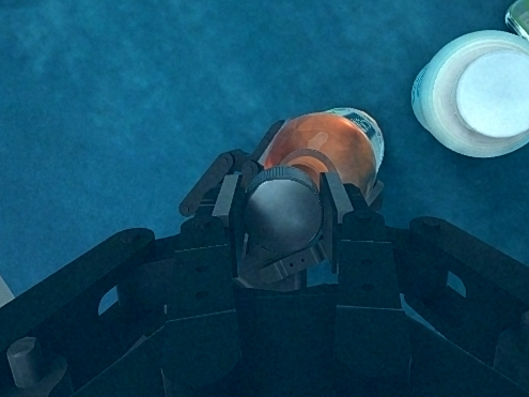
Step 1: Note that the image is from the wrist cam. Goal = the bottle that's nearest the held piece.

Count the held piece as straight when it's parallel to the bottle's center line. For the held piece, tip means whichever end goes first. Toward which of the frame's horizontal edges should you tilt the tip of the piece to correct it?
Toward the bottom edge
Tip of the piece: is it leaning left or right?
Left.
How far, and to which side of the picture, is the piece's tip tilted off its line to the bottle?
16° to the left
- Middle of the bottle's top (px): (298, 187)
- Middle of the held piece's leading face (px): (282, 201)
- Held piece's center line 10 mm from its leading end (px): (283, 209)
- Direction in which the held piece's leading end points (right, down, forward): [-0.06, -0.19, 0.98]
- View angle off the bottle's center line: 17°
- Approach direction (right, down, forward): [0.21, -0.12, 0.97]
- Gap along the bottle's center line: 29 mm
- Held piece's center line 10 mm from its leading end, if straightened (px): (275, 208)
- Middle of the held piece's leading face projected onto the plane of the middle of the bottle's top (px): (299, 187)
